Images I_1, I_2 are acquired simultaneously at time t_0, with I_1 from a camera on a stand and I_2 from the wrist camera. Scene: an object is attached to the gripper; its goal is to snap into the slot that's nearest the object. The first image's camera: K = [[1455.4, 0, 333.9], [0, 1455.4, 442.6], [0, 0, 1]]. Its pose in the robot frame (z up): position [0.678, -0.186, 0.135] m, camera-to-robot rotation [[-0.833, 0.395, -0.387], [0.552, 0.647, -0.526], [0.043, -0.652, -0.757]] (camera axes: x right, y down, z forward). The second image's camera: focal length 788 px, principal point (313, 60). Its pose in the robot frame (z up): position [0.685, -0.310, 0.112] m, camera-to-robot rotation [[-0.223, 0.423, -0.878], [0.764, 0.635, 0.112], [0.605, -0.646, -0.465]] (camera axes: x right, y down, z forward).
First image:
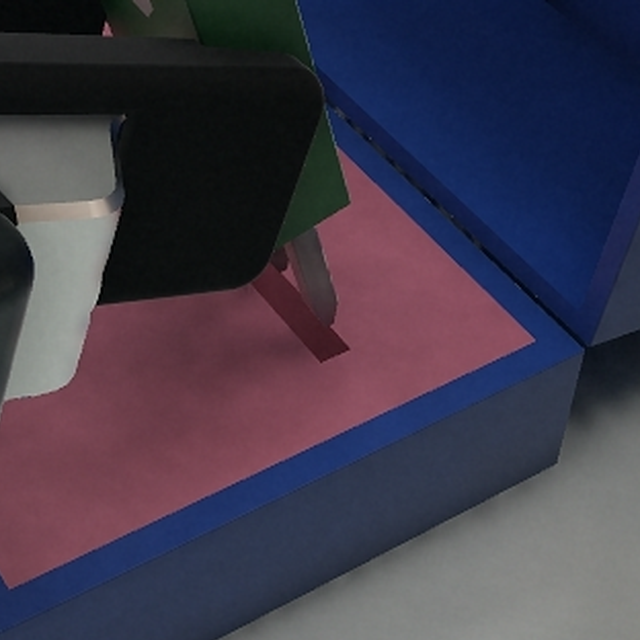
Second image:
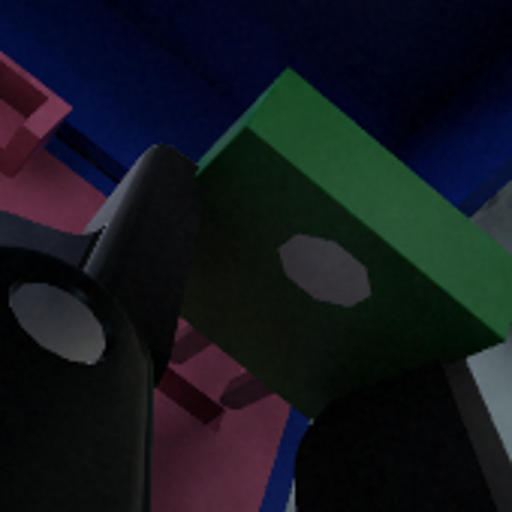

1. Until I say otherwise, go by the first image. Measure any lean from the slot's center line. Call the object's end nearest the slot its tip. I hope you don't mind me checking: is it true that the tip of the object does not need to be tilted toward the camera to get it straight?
No

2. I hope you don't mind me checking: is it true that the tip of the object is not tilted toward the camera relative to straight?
Yes

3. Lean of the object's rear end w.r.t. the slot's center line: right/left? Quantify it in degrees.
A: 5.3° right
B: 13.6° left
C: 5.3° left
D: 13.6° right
B

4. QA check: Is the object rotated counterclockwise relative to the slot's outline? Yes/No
No
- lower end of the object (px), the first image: (281, 268)
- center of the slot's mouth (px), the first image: (276, 289)
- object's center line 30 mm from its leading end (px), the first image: (212, 70)
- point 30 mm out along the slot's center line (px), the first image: (280, 66)
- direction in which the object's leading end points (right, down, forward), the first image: [0.19, 0.53, 0.82]
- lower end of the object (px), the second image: (166, 356)
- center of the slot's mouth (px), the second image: (151, 369)
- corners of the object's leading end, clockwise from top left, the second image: (108, 302), (230, 399), (224, 411), (100, 313)
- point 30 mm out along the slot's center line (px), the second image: (278, 254)
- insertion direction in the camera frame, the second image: [-0.61, 0.65, 0.47]
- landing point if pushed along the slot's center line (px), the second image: (154, 367)
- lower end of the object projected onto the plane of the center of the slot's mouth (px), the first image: (281, 289)

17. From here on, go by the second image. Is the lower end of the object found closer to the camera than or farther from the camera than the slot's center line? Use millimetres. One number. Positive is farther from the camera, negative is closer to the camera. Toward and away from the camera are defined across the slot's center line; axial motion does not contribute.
0.6

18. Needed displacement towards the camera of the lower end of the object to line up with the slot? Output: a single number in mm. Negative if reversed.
0.6
